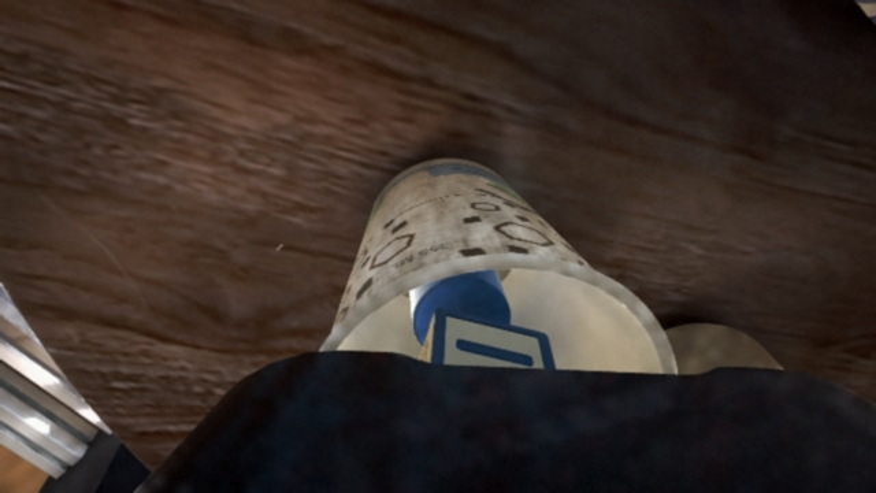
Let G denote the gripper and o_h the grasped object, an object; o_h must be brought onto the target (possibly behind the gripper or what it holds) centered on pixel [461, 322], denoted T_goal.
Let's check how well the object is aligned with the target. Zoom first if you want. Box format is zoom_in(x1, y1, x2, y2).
zoom_in(360, 220, 620, 480)
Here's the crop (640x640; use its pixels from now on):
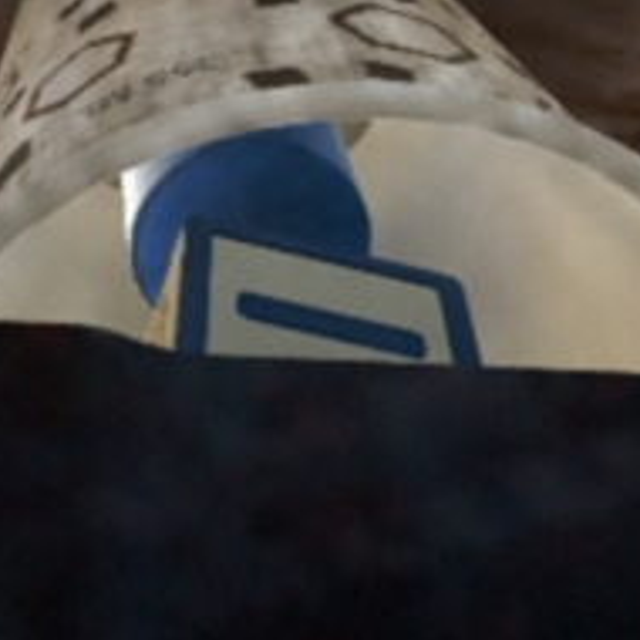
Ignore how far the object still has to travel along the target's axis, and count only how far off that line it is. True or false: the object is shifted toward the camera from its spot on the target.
True
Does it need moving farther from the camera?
Yes.
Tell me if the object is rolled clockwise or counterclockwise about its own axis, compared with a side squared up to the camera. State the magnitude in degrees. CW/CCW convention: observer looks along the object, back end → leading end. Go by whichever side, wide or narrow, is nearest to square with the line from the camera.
Clockwise, 19.6°
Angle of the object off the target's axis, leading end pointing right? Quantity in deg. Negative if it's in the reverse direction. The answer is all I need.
+5.9
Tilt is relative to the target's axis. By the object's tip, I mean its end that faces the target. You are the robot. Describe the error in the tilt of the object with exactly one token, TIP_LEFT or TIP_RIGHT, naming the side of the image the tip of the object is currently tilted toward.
TIP_RIGHT
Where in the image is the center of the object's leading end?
(279, 362)
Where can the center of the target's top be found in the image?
(251, 252)
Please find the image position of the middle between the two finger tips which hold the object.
(265, 430)
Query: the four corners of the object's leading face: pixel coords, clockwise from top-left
(186, 207), (461, 277), (364, 503), (109, 442)
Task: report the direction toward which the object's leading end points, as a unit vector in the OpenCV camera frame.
[0.02, -0.44, 0.90]
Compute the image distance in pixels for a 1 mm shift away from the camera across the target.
7.0
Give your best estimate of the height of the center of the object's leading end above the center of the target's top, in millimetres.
24.9 mm
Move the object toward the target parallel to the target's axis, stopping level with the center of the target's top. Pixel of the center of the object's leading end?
(252, 238)
